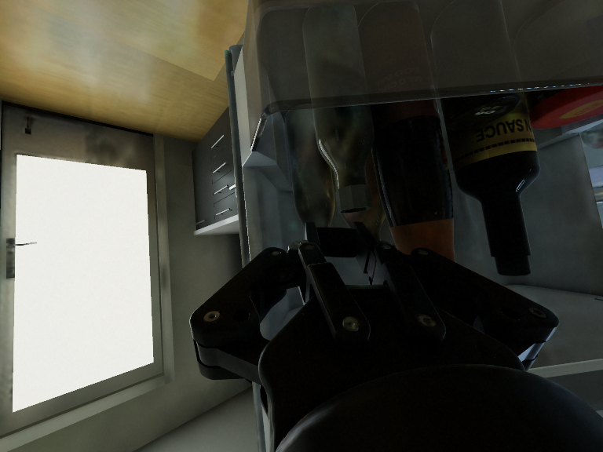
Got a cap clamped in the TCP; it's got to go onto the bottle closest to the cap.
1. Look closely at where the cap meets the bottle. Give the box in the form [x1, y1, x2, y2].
[270, 180, 390, 300]
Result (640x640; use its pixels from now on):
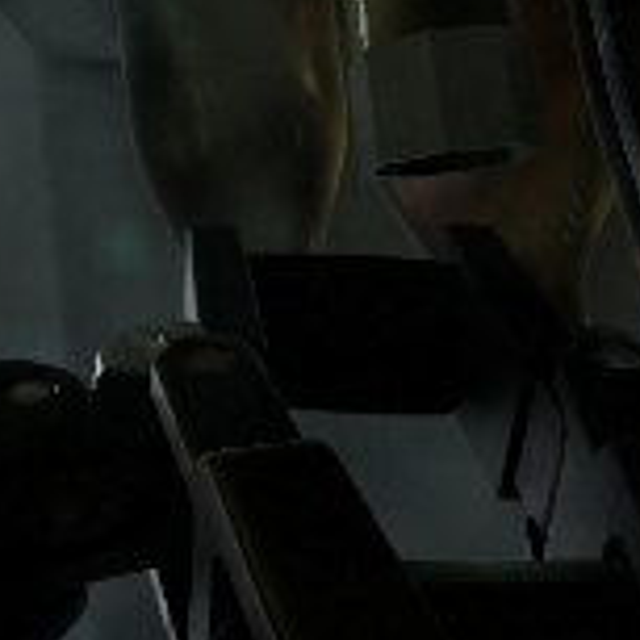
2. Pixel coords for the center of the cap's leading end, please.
[351, 259]
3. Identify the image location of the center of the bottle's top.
[450, 163]
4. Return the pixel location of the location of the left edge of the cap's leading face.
[238, 254]
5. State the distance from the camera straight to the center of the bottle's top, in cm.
17.5 cm
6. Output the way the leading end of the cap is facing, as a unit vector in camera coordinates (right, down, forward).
[0.05, -1.00, 0.04]
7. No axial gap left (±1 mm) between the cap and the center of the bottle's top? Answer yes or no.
no
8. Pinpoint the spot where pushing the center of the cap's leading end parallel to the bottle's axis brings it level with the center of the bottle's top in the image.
[339, 171]
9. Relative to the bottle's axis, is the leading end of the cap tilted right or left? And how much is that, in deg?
right, 10 degrees
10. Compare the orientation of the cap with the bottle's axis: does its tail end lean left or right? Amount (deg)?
left, 10 degrees
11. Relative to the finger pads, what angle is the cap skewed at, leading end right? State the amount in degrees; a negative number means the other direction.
2
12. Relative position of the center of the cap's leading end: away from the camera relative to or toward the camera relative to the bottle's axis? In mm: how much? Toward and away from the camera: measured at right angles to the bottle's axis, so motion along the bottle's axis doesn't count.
Hard to tell from this view: probably between 14.0 mm toward and 5.0 mm away. A closer look or another angle would help.
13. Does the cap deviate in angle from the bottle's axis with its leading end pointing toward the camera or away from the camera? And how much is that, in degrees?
toward, 1 degree
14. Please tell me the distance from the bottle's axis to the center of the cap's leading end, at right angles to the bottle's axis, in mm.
17.6 mm
